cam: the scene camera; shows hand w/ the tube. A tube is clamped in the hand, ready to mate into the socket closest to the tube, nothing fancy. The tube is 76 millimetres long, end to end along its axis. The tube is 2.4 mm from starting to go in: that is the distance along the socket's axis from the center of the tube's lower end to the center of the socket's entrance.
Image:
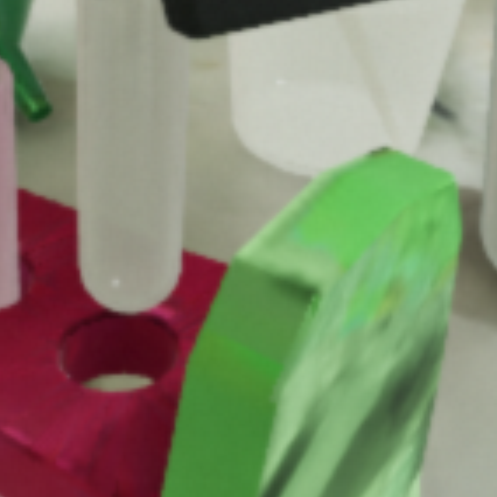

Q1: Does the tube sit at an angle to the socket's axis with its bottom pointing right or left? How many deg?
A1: 1° right
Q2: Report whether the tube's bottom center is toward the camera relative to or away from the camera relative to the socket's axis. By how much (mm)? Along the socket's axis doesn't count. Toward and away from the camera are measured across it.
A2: 5.6 mm away
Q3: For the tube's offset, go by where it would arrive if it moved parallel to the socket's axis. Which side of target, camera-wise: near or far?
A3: Far.
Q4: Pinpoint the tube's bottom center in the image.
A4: [130, 301]
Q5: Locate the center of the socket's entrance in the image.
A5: [119, 349]
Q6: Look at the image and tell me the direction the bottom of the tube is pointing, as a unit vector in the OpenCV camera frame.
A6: [-0.17, 0.83, 0.54]
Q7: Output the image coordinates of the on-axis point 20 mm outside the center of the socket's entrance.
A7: [123, 200]
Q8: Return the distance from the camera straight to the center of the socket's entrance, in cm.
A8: 14.7 cm
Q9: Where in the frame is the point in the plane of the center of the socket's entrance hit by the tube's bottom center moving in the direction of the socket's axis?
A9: [129, 317]
